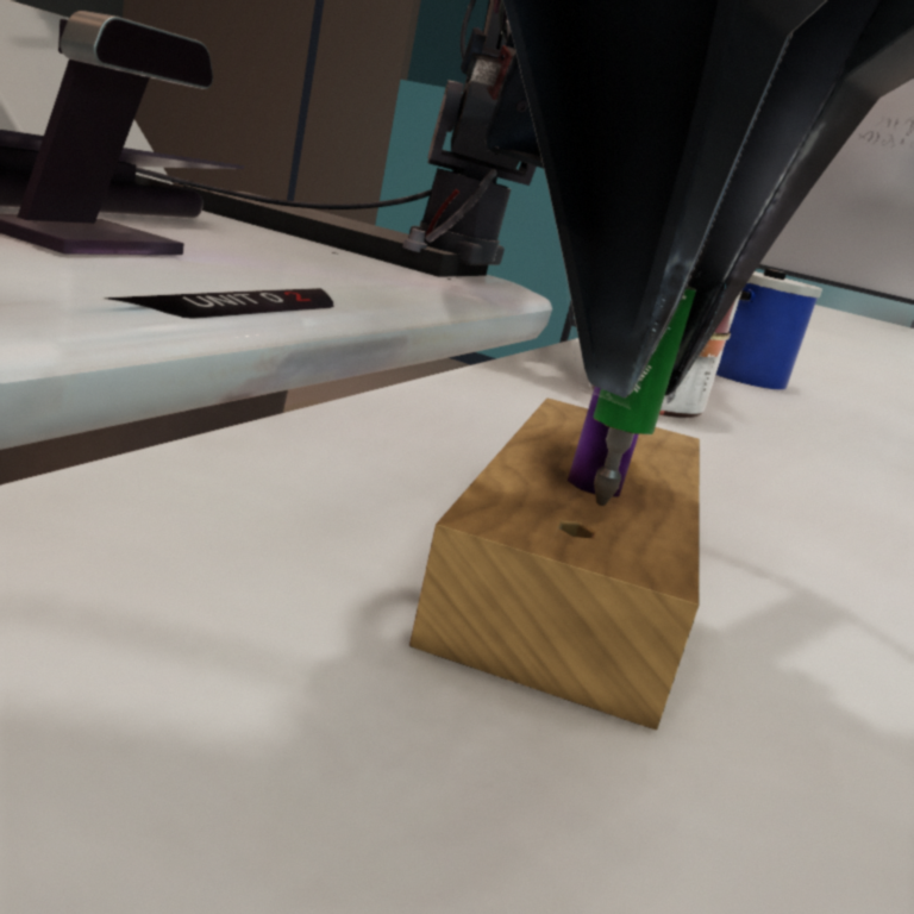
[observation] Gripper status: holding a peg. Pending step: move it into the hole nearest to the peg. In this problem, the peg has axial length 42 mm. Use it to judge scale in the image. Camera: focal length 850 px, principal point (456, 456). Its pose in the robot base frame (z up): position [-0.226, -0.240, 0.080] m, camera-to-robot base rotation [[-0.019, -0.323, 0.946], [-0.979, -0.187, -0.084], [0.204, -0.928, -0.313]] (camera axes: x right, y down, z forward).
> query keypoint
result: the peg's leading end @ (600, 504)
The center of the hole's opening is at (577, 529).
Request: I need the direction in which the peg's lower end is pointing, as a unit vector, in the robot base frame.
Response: [-0.01, 0.01, -1.00]
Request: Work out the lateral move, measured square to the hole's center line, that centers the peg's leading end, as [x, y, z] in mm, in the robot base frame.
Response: [-8.1, 5.2, 0.0]
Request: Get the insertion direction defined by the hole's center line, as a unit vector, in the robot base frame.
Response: [0.00, 0.00, -1.00]
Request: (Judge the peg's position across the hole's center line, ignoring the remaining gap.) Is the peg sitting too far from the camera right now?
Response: Yes
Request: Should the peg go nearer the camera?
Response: Yes
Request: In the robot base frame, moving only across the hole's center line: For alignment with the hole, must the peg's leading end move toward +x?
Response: No
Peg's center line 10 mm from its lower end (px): (614, 455)
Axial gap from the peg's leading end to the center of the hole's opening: 3 mm
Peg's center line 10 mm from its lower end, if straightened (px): (614, 455)
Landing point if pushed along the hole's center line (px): (597, 517)
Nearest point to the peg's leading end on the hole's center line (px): (580, 516)
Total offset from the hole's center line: 10 mm
